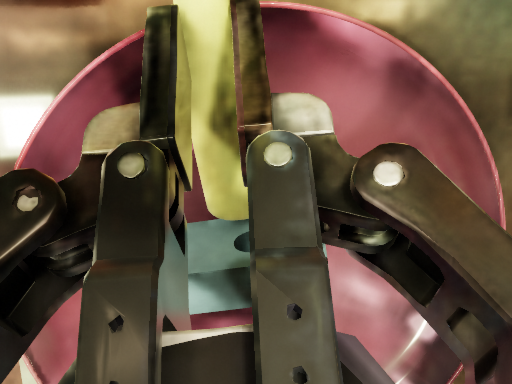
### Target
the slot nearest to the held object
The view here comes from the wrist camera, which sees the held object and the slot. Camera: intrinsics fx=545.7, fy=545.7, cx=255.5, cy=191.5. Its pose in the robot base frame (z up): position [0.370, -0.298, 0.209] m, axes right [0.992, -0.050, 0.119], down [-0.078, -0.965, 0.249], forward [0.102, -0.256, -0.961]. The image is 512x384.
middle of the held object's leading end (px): (239, 216)
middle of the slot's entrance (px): (265, 239)
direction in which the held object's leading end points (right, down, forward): [0.08, 0.63, 0.77]
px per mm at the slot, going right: 3.0
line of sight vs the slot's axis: 38.1°
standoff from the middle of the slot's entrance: 3.0 mm
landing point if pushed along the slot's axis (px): (241, 222)
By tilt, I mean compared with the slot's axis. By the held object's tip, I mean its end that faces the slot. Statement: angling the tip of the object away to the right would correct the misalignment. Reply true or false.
true
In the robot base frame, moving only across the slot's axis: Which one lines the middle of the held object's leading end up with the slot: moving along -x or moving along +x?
+x
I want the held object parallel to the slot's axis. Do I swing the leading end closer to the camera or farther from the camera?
closer
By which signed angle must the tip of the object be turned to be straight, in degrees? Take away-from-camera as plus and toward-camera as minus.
-3.7°
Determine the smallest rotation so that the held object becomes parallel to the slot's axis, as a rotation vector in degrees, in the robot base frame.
[-3, -2, 3]
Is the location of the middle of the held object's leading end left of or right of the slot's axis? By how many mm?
6.4 mm left
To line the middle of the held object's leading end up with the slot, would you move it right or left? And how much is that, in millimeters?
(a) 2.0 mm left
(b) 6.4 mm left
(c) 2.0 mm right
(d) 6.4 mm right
d
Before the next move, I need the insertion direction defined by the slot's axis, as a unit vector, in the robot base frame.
[0.17, -0.84, -0.52]
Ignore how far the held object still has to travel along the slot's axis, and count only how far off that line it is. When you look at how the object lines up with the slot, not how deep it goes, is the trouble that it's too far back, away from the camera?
Yes
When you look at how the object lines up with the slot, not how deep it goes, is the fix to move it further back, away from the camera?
No
